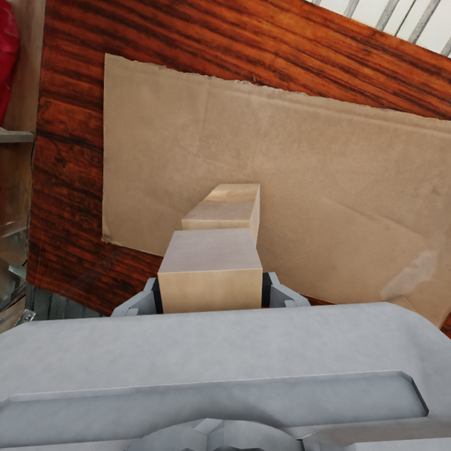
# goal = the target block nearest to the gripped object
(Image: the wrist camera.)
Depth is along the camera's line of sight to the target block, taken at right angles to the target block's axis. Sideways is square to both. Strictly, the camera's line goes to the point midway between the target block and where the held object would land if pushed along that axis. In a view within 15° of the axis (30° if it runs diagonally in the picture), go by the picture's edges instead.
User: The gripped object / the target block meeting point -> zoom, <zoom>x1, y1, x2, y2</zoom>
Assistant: <zoom>160, 200, 310, 350</zoom>
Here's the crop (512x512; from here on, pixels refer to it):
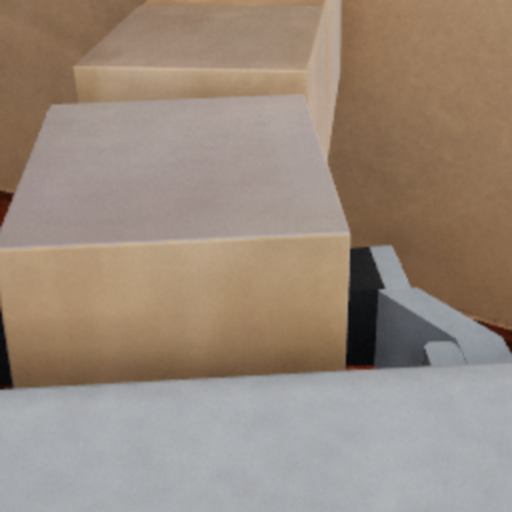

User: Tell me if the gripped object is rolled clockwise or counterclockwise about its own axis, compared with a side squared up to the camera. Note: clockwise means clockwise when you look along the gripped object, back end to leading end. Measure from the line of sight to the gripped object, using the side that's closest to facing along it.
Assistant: Counterclockwise

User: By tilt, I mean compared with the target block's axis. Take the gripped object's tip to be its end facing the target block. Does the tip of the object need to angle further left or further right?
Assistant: Further right

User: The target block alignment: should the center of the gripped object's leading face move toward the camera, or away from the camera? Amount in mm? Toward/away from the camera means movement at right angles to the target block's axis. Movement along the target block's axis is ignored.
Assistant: Toward, 3.6 mm

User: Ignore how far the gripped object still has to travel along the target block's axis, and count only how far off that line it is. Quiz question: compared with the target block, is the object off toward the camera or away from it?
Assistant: Away from it

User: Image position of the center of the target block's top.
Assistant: (193, 183)

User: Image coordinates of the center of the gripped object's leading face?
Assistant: (183, 213)

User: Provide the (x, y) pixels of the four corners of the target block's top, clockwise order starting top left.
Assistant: (70, 64), (309, 69), (310, 295), (94, 281)

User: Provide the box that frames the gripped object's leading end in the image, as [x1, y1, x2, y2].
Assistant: [49, 93, 304, 321]

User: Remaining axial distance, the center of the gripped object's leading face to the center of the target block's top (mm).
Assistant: 9.2 mm

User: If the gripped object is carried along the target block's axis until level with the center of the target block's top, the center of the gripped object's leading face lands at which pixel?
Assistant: (191, 196)
